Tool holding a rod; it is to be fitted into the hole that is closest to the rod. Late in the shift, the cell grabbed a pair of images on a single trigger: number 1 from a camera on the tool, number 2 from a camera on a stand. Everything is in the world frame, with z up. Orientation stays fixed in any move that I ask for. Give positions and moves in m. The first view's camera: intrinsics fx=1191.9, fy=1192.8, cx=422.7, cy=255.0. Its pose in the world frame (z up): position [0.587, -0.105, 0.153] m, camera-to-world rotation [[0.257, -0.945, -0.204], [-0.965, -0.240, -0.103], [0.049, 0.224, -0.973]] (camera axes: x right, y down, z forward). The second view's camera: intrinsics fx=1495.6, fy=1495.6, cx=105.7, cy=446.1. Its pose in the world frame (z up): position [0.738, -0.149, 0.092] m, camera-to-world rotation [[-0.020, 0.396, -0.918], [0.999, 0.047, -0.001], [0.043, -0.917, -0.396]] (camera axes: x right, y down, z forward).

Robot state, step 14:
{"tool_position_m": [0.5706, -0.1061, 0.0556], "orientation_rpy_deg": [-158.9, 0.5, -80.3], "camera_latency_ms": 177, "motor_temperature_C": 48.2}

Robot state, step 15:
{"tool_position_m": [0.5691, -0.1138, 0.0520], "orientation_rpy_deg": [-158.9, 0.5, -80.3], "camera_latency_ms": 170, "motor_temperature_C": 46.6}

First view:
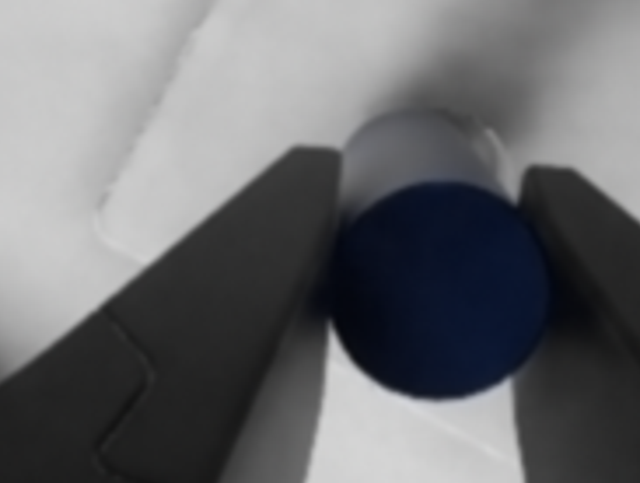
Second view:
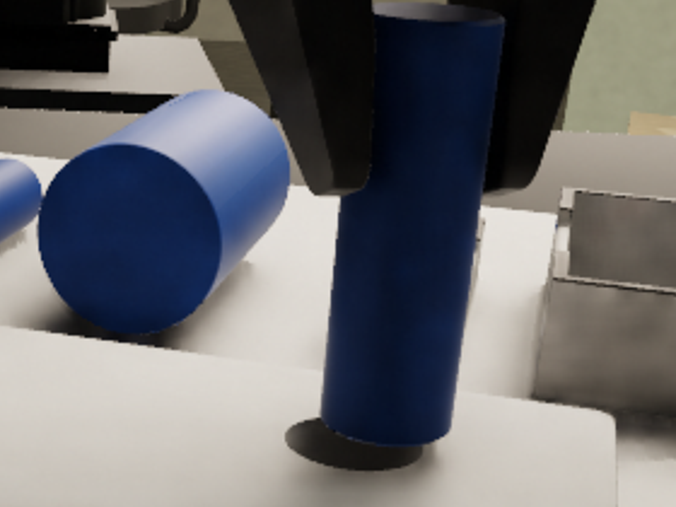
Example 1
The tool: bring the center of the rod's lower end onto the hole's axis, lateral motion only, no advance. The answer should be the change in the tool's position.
[0.0001, -0.0036, 0.0000]
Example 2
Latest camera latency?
170 ms
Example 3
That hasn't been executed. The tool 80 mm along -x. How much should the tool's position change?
[-0.0800, 0.0000, 0.0000]
